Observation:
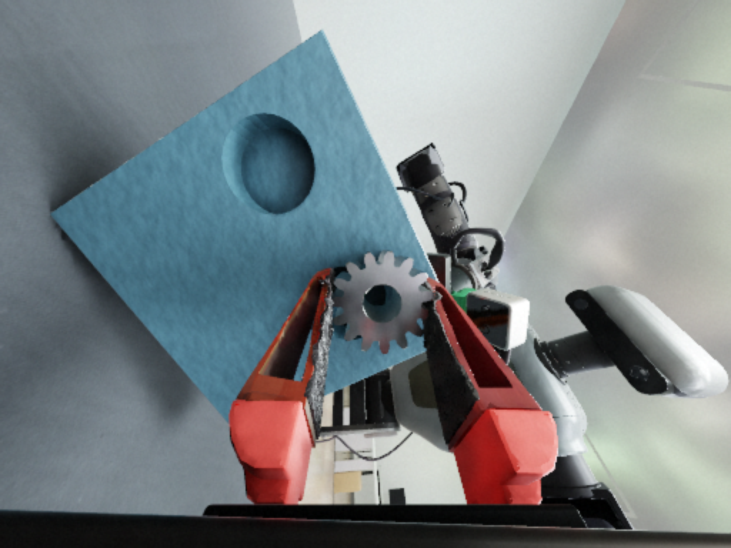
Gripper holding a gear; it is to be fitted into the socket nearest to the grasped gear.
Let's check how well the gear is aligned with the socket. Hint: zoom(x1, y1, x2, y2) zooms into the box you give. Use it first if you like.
zoom(240, 150, 500, 410)
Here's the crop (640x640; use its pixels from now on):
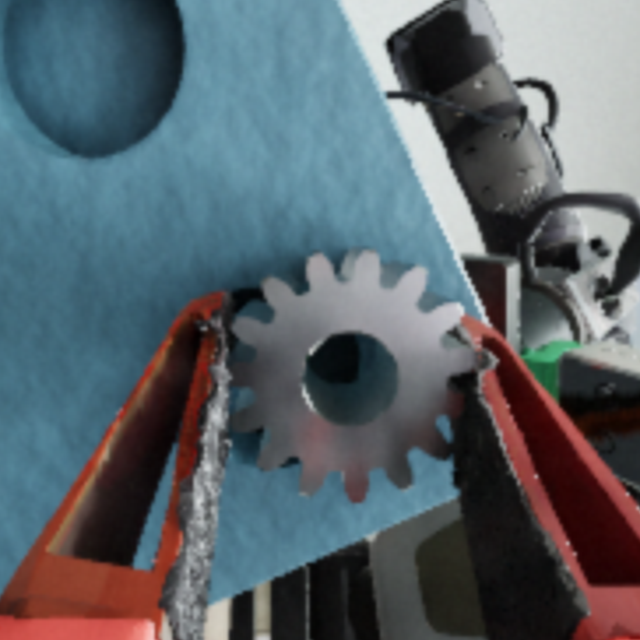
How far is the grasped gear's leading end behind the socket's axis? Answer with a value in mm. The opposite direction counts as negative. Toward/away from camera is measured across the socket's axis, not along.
-9.4
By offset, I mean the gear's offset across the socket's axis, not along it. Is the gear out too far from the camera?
No
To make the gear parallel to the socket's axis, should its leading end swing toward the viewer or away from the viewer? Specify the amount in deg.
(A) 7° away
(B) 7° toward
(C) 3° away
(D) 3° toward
B
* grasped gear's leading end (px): [340, 348]
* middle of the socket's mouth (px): [268, 381]
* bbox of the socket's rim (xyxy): [171, 285, 366, 467]
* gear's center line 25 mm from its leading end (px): [350, 379]
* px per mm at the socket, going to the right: 4.5
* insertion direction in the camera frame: [0.00, -0.24, 0.97]
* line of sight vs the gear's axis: 12°
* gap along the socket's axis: 3.6 mm
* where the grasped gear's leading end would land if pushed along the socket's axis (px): [339, 343]
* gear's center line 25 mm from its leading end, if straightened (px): [348, 398]
